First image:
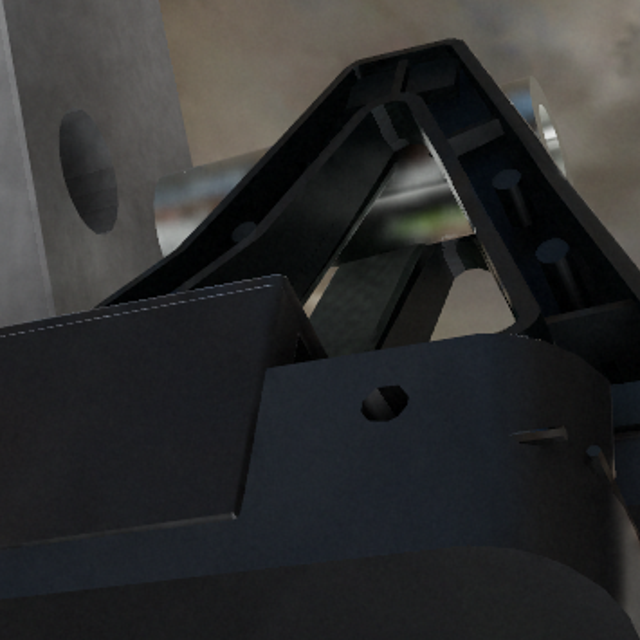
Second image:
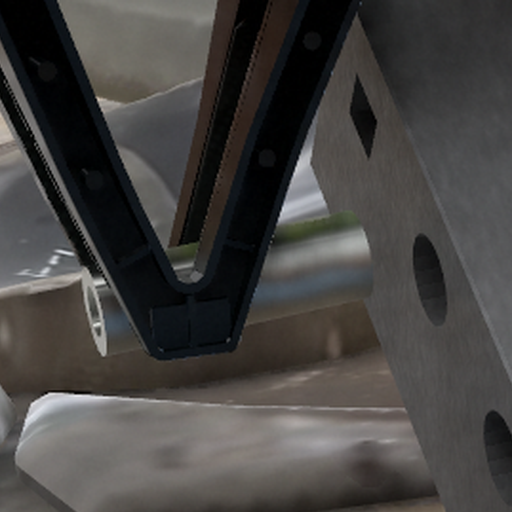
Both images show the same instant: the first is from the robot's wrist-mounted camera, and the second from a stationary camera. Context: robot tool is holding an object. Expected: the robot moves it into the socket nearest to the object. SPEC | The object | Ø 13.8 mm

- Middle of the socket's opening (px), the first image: [89, 170]
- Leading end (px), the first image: [180, 237]
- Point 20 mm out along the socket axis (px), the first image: [252, 126]
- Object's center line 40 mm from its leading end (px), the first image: [533, 146]
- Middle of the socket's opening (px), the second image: [429, 280]
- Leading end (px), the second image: [358, 254]
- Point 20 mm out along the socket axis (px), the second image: [304, 306]
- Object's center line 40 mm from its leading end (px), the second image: [107, 308]
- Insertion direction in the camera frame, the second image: [0.95, -0.20, 0.25]
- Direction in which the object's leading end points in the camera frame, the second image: [0.95, -0.21, 0.24]
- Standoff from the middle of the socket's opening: 8.1 mm
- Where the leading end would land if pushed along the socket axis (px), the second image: [407, 244]
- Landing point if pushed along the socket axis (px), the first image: [115, 253]
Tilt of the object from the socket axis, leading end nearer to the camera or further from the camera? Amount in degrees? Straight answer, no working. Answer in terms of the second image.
0 degrees
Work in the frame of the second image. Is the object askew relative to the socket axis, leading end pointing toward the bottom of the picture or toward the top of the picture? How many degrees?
Up, 1 degree
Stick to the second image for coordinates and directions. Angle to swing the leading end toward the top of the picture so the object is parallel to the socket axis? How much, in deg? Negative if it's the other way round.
-1
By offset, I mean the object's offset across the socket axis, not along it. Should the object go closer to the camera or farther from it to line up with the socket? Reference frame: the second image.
Closer
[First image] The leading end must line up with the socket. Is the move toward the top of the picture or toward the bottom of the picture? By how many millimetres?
Up, 9.6 mm
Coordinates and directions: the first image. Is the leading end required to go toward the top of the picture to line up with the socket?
Yes
